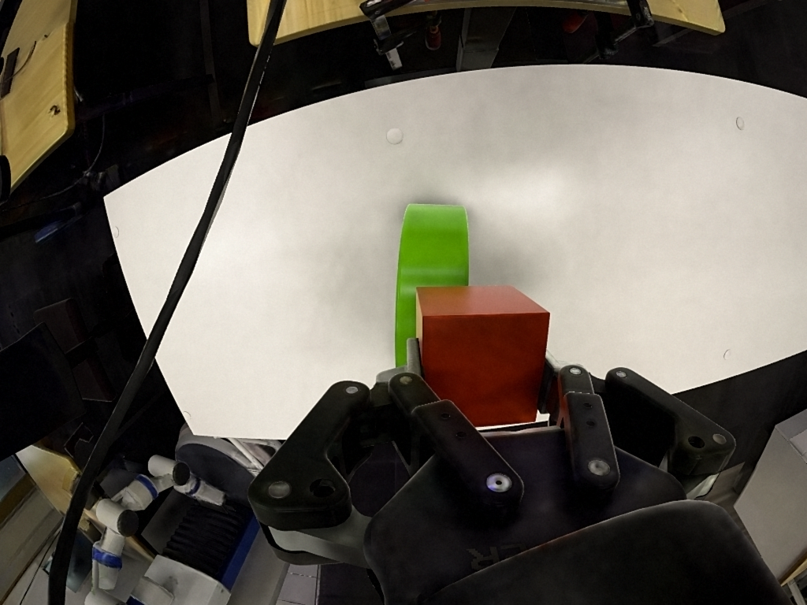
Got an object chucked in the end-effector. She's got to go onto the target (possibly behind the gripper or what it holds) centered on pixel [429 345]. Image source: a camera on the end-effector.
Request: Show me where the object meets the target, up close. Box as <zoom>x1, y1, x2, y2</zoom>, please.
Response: <zoom>370, 210, 600, 440</zoom>
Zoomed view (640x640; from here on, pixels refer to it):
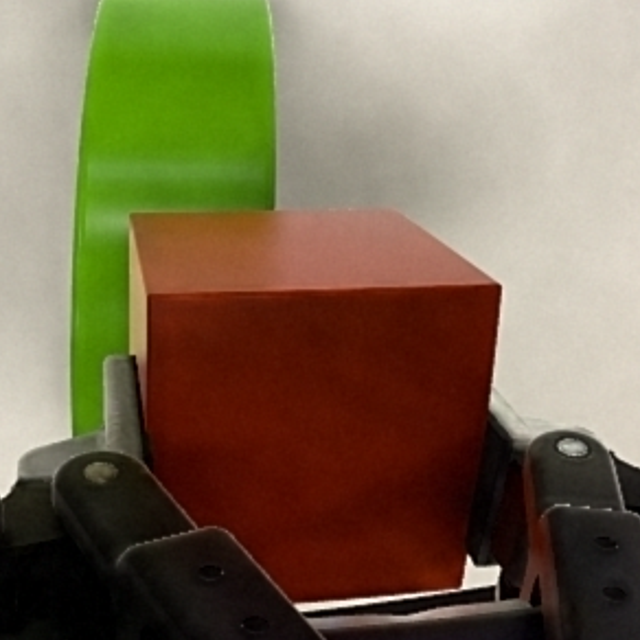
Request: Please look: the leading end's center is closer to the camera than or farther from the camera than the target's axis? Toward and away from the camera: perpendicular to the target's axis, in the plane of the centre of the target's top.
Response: Closer
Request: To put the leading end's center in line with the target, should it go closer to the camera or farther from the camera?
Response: Farther
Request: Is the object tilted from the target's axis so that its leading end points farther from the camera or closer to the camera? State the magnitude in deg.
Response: 6.5° farther
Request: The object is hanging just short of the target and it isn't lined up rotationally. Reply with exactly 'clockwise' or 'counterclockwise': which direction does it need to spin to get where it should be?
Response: clockwise
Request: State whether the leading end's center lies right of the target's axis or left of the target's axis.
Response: Right
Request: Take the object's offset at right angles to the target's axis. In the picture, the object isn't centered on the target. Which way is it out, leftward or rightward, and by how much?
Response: Rightward, 19 mm
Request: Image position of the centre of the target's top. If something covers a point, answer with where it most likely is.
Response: (167, 375)
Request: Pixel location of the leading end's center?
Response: (261, 339)
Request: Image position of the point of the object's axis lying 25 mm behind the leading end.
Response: (286, 388)
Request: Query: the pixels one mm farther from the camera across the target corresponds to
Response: 4.3
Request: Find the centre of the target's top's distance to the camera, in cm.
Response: 20.4 cm
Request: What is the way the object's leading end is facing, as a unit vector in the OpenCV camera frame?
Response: [-0.01, -0.25, 0.97]
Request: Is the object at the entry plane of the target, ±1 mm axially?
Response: No
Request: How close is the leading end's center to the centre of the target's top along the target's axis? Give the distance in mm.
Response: 9 mm
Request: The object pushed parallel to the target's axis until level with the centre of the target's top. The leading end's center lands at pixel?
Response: (259, 318)
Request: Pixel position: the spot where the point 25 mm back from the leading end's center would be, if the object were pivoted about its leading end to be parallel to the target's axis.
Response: (268, 404)
